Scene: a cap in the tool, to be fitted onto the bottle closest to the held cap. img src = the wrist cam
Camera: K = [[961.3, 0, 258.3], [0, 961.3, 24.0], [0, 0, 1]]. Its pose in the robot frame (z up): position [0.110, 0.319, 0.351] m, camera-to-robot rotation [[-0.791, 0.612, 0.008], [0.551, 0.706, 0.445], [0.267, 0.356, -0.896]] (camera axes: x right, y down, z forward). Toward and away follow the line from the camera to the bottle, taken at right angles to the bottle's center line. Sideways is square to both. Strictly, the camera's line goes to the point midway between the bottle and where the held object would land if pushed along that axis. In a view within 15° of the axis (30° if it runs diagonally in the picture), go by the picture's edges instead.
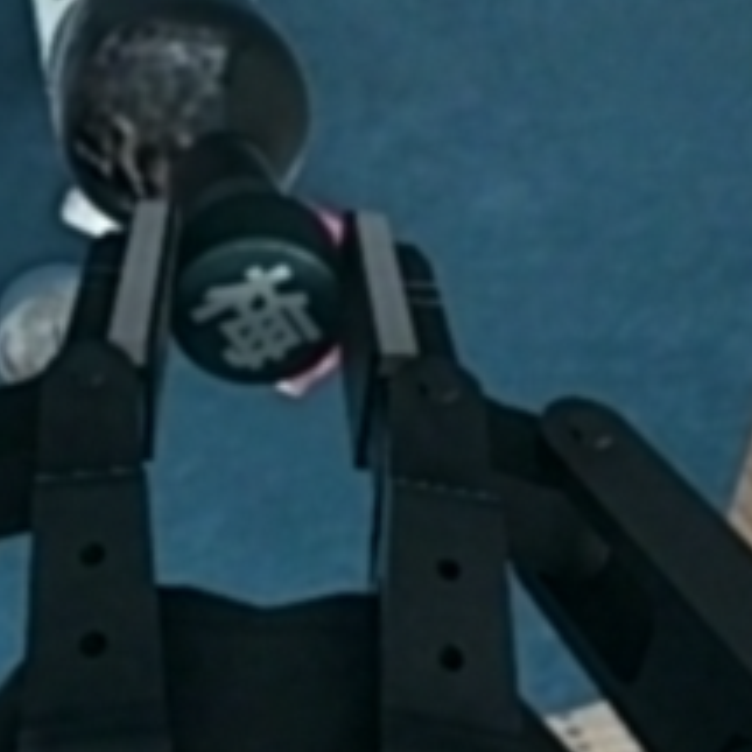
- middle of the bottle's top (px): (236, 227)
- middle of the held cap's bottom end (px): (257, 262)
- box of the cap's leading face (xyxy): [173, 190, 340, 331]
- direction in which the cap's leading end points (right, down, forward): [-0.01, -0.36, 0.93]
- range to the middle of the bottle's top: 20.5 cm
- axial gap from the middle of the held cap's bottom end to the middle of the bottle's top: 28.0 mm
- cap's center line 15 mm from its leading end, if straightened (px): (281, 316)
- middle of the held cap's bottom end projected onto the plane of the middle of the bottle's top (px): (220, 183)
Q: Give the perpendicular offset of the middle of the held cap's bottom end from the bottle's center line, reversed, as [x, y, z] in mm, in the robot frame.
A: [3.7, 10.9, 0.0]
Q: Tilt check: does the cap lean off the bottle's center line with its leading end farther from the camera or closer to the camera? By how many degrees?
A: farther, 6°
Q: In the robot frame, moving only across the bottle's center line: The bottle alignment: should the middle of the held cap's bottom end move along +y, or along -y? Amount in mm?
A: +y, 10.9 mm
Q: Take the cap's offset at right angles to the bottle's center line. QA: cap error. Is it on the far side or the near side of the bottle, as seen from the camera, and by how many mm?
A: Near side, 11.5 mm
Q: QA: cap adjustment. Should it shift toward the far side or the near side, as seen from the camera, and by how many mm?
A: Far side, 11.5 mm
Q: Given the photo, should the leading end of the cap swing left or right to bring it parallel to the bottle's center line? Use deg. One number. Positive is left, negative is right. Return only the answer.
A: 14
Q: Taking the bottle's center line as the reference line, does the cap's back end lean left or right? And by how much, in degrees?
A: left, 14°
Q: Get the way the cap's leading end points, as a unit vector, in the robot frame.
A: [-0.21, 0.15, -0.97]
